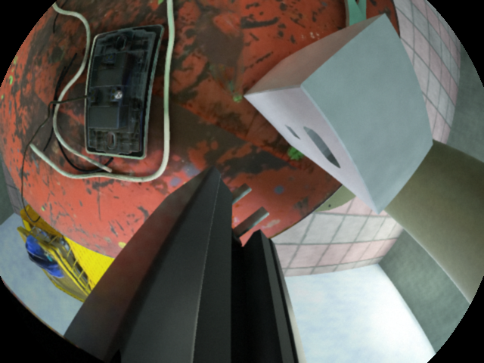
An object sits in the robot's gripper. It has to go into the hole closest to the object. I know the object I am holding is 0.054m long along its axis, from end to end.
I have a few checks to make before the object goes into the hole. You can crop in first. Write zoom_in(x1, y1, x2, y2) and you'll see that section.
zoom_in(180, 90, 370, 280)
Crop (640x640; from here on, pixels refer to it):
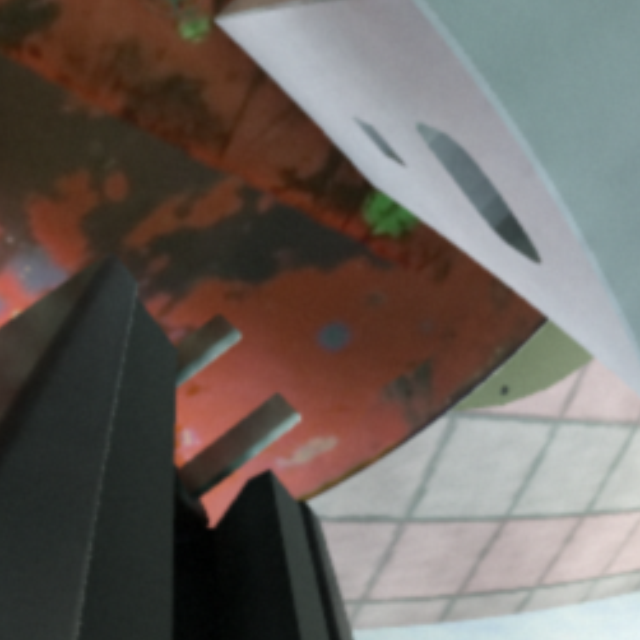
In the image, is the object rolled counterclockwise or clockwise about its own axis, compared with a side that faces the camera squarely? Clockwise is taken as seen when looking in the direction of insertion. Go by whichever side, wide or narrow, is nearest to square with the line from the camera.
clockwise
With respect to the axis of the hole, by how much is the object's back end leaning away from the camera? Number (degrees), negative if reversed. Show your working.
If it were straight, the object would be seen about 104° from end-on
It's seen about 86° from end-on
Its back end leans 104 - 86 = 18° towards the camera, so its leading end points away from the camera
Final answer: -18
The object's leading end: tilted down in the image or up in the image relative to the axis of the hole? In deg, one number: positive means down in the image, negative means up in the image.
4
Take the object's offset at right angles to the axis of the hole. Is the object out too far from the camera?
No
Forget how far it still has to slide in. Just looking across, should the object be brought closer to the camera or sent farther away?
farther away
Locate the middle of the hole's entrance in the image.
(480, 194)
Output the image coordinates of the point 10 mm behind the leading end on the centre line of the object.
(193, 419)
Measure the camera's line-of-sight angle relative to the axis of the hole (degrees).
78°
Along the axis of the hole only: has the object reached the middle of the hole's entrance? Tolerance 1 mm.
no
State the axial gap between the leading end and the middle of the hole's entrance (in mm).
32.9 mm
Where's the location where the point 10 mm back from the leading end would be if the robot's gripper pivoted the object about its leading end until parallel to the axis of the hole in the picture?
(201, 420)
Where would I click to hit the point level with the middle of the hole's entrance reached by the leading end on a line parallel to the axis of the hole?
(471, 166)
